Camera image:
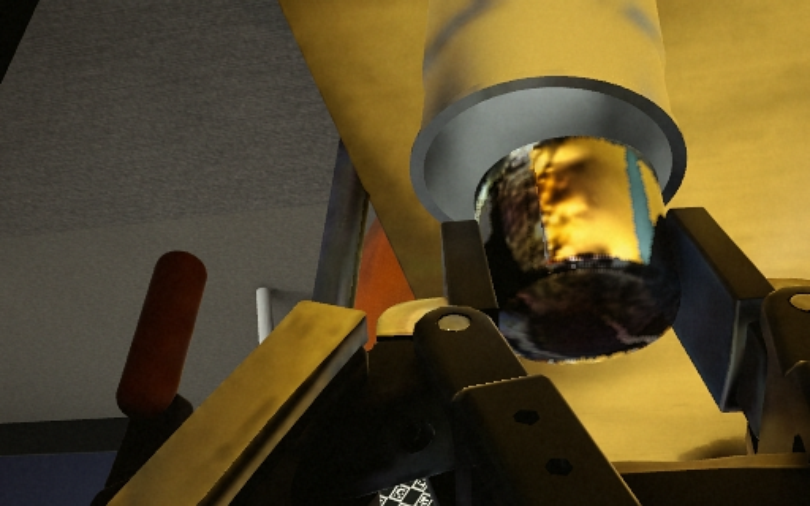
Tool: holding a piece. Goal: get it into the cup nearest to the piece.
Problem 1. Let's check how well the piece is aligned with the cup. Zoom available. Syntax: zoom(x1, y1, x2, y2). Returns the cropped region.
zoom(320, 16, 810, 506)
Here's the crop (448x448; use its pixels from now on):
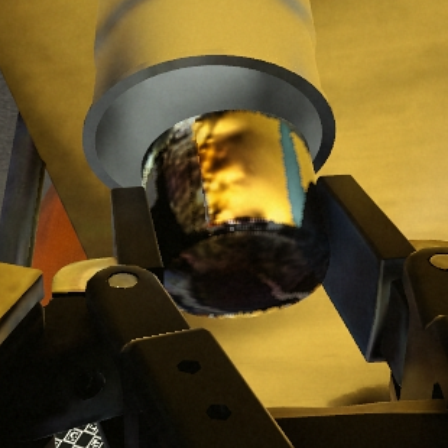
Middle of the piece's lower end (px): (223, 163)
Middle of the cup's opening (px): (206, 142)
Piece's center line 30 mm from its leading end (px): (238, 277)
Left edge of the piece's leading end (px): (141, 171)
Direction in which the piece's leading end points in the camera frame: [0.00, -0.81, 0.58]
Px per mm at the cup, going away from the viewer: 2.7
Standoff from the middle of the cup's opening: 7 mm
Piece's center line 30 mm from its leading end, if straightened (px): (229, 279)
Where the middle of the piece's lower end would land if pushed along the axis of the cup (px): (222, 138)
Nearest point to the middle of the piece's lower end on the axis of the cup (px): (206, 166)
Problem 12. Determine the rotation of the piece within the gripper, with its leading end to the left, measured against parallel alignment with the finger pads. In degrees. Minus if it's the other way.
-2
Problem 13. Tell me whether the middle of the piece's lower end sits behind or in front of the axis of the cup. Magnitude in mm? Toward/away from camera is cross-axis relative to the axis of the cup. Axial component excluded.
In front, 1 mm
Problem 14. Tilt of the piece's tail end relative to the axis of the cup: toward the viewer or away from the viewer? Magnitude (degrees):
Toward, 1°
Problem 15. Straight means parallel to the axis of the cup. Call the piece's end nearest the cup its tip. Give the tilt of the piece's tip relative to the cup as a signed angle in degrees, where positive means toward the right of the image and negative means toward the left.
-3°
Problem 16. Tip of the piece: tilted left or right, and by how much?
Left by 3°
